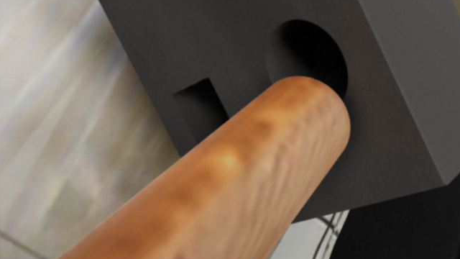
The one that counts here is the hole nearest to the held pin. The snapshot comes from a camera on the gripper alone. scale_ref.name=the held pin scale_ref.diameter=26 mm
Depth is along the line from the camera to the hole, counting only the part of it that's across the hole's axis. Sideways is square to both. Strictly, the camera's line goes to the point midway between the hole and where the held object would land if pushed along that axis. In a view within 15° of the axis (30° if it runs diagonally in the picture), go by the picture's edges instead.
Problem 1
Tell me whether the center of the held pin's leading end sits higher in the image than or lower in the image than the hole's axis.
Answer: lower

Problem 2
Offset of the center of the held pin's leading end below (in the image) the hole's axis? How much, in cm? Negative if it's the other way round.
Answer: 1.21

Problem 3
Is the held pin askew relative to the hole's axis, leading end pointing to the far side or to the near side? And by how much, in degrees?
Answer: 17° to the far side

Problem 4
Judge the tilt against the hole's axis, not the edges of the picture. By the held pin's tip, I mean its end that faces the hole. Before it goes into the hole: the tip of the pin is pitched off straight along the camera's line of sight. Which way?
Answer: Away from the lens

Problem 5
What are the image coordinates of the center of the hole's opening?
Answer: (305, 68)

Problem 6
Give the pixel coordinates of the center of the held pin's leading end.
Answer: (304, 121)

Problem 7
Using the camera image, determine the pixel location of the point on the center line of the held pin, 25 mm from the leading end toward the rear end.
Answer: (270, 157)

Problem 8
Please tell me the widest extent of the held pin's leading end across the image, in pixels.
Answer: 97

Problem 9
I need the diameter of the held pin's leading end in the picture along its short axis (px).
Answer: 86

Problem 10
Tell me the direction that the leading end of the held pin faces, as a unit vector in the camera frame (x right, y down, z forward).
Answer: [0.24, -0.33, 0.91]

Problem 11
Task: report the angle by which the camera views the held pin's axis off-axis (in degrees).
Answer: 27

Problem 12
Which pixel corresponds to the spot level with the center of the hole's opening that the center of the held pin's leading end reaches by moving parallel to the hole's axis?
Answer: (318, 112)

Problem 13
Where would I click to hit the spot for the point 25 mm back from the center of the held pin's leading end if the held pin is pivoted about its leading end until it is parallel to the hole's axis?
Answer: (243, 159)
